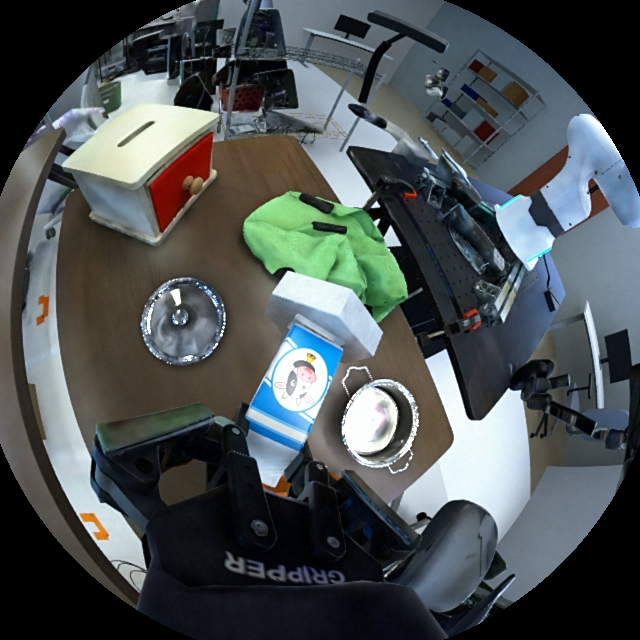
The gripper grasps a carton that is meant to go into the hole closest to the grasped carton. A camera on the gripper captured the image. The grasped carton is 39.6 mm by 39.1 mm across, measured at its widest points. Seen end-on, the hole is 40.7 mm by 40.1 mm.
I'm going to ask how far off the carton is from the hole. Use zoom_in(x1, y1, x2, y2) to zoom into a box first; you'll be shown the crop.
zoom_in(170, 230, 400, 460)
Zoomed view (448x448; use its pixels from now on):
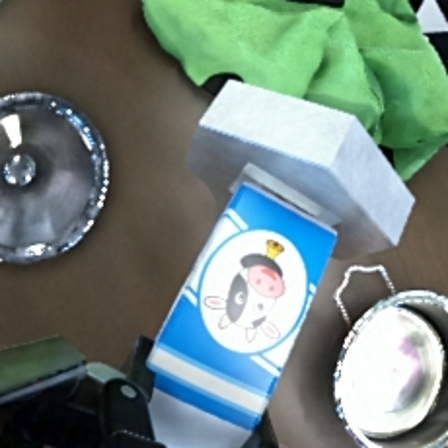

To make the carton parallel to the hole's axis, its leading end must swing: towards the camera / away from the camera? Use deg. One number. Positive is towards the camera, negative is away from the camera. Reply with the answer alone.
8

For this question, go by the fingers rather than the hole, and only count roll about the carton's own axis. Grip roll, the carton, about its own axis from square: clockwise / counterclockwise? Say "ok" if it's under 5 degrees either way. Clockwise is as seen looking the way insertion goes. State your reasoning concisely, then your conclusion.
Across its leading end, its midline runs from [233, 197] to [319, 244]
Square in the fingers, that would run from [234, 195] to [317, 246]
So it's rolled about 7° counterclockwise
=> Counterclockwise

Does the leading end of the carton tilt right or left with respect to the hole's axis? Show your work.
Leading end at [277, 221]
50 mm back along its center line: [221, 337]
If it were straight, that would be at [215, 336]
The difference has a component of 5.9 px right
At about 2.83 px/mm, that's 5.9 / 2.83 = 2.1 mm
Its back end leans asin(2.1 / 50) = 2° that way, so its leading end points left
=> Left

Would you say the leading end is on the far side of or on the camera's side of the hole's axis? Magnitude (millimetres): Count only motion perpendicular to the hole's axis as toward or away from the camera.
Hard to tell from this view: somewhere between 7.0 mm to the camera's side and 3.0 mm to the far side. A closer look or another angle would help.
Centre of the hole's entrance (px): [280, 203]
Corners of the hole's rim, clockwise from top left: [248, 161], [343, 220], [305, 237], [226, 189]
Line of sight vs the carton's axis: 65 degrees
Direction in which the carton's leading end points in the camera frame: [0.38, -0.77, 0.52]
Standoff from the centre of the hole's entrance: 7.4 mm
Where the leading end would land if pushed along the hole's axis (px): [285, 205]
